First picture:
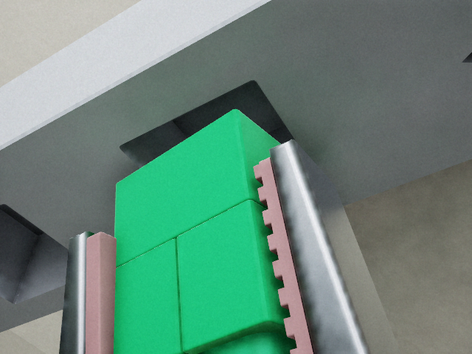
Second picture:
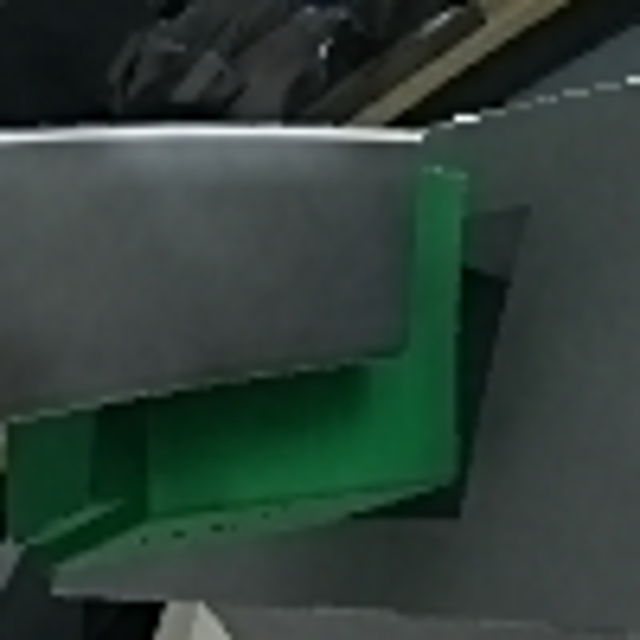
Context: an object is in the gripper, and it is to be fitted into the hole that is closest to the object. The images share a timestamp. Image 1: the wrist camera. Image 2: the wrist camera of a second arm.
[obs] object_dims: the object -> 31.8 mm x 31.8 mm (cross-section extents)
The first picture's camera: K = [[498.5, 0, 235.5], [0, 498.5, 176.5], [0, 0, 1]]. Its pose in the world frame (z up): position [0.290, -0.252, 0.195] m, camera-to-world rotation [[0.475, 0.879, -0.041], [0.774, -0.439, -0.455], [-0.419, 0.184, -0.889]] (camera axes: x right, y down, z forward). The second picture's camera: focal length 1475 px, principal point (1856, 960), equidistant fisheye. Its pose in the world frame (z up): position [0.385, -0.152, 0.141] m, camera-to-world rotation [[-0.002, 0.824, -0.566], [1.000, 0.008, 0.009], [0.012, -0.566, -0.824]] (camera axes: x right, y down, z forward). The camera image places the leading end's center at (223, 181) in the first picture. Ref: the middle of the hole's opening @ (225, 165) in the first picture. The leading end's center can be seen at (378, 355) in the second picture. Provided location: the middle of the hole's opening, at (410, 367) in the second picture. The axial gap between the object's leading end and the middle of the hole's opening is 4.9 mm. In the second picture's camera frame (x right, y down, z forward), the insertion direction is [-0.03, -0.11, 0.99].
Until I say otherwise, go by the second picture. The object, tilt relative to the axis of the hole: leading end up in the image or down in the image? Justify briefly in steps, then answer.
Leading end at (378, 355)
10 mm back along its center line: (308, 357)
If it were straight, that would be at (311, 338)
The difference has a component of 19.5 px down in the image
At about 10.2 px/mm, that's 19.5 / 10.2 = 1.9 mm
Its tail end leans asin(1.9 / 10) = 11° that way, so its leading end points up in the image
=> Up
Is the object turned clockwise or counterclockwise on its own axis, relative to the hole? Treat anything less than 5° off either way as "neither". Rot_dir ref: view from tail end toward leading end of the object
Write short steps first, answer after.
Across its leading end, its midline runs from (381, 505) to (384, 209)
Matched to the hole, that would run from (370, 506) to (395, 205)
So it's rolled about 8° counterclockwise
=> Counterclockwise
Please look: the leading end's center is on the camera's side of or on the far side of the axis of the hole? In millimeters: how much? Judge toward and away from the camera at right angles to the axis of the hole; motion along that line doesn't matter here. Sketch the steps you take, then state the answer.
The second picture: leading end at (378, 355), hole at (410, 367)
The first picture: leading end at (223, 181), hole at (225, 165)
Let g be the gap along the axis, d the offset away from the second picture's camera, and s the offset downward in the second picture
s ≈ -0.3 mm
In the second picture it looks 4.3 mm out along the axis: 0.84 g + 0.55 d = 4.3
In the first picture it looks -0.4 mm across the axis (right is positive): -0.93 d + 0.37 s = -0.4
Solving: g = 4.9 mm, d = 0.3 mm
=> 0.3 mm to the far side
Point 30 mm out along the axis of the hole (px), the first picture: (224, 283)
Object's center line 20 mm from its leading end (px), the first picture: (233, 267)
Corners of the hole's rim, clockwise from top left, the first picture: (117, 146), (254, 78), (324, 183), (203, 230)
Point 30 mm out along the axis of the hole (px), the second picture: (201, 314)
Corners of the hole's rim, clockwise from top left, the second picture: (375, 234), (532, 204), (460, 520), (313, 520)
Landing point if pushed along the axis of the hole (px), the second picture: (410, 364)
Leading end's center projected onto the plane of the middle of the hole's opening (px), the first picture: (223, 165)
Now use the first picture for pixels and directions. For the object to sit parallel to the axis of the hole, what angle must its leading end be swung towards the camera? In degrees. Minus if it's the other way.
-9
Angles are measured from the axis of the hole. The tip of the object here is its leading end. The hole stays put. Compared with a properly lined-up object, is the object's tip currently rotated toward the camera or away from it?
The tip is rotated 9° toward the camera.
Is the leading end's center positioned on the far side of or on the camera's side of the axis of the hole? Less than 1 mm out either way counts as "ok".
ok
